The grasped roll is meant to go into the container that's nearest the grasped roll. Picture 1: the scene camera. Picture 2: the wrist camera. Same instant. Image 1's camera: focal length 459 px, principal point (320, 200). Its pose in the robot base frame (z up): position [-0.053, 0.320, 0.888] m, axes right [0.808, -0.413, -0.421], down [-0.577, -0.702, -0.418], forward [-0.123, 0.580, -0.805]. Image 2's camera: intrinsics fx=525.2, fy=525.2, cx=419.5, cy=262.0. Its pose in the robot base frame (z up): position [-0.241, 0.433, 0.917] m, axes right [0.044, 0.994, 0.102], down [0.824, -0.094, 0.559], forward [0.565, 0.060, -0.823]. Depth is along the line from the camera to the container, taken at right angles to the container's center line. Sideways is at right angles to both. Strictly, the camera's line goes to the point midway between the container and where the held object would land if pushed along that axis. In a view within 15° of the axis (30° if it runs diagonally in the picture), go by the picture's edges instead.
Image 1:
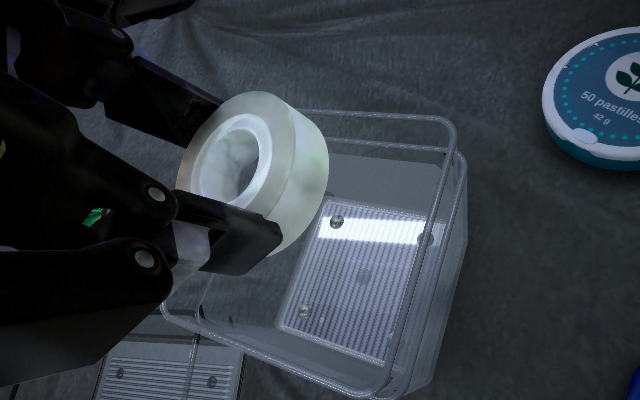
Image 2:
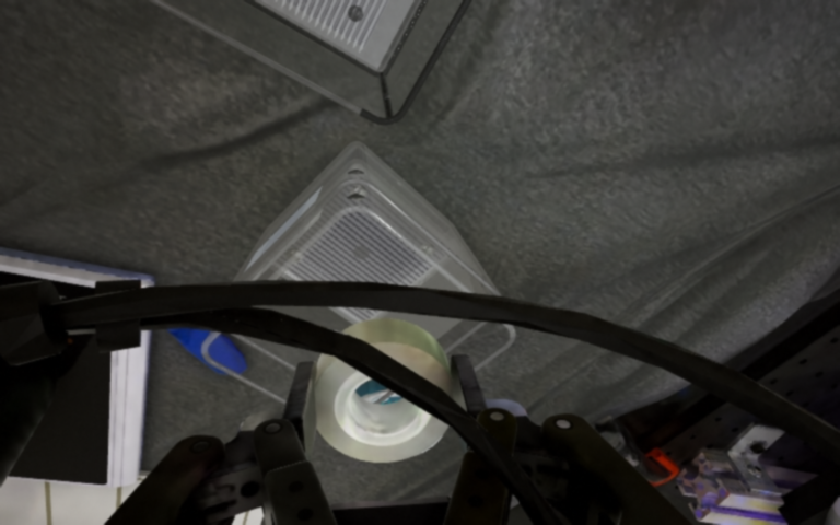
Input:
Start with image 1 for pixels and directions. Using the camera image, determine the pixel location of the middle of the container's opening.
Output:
(297, 221)
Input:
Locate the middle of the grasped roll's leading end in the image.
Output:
(267, 183)
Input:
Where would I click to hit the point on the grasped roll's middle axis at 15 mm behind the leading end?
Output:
(236, 169)
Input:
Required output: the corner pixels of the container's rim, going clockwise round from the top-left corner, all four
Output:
(248, 108), (455, 120), (374, 399), (157, 310)
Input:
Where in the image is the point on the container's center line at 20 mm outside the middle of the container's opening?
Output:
(270, 199)
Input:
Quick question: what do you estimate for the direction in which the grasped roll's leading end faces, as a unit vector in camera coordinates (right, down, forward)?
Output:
[0.58, 0.29, 0.76]
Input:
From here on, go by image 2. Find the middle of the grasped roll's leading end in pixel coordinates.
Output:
(383, 377)
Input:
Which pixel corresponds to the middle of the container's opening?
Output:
(363, 345)
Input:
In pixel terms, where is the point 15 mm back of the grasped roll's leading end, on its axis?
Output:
(384, 400)
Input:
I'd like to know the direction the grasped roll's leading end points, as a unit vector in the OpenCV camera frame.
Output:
[-0.09, -0.38, 0.92]
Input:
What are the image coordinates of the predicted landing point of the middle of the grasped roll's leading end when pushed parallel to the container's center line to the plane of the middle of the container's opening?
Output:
(381, 345)
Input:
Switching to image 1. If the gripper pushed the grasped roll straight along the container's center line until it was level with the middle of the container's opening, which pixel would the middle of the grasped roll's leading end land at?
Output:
(291, 205)
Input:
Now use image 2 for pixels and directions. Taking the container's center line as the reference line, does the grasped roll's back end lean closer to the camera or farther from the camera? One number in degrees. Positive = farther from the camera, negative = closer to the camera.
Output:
-12
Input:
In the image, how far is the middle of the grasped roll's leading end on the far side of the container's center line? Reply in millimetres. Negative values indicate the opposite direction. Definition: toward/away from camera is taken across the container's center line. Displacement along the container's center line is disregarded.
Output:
0.6
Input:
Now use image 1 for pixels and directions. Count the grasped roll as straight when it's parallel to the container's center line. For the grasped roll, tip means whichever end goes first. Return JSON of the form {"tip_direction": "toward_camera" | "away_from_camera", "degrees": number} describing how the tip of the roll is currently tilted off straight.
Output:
{"tip_direction": "toward_camera", "degrees": 4}
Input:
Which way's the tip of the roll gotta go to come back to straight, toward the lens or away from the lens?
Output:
Away
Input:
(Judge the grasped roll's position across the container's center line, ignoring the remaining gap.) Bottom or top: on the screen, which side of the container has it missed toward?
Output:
top
